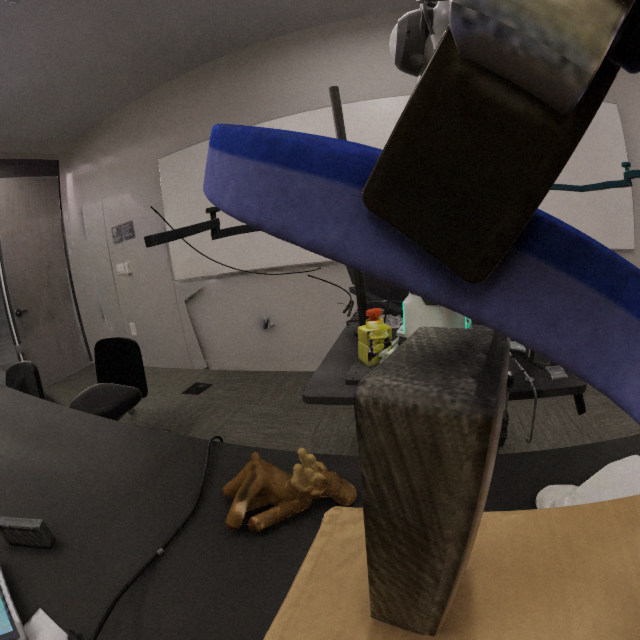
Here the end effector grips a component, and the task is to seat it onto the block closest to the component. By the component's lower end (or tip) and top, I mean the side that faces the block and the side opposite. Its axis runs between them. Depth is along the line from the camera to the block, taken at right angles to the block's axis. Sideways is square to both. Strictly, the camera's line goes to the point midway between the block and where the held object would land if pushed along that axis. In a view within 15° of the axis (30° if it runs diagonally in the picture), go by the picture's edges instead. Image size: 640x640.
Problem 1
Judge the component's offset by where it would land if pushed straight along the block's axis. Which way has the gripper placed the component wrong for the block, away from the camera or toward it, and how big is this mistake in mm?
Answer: Away from the camera, 2.1 mm.
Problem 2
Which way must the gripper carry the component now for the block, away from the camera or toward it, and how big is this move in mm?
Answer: Toward the camera, 2.1 mm.
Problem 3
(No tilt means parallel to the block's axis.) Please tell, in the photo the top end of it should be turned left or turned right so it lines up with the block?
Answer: left
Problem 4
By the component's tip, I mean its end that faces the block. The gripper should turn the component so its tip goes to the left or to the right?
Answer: So the tip goes to the right.
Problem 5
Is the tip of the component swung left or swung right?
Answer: It's swung left.
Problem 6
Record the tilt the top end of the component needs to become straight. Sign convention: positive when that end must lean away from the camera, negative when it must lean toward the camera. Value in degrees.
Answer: 10°
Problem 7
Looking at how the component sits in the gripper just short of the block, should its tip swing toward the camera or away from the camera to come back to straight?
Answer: Its tip should swing 10° toward the camera.
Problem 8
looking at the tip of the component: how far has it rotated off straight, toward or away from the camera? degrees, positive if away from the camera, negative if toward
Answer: +10°
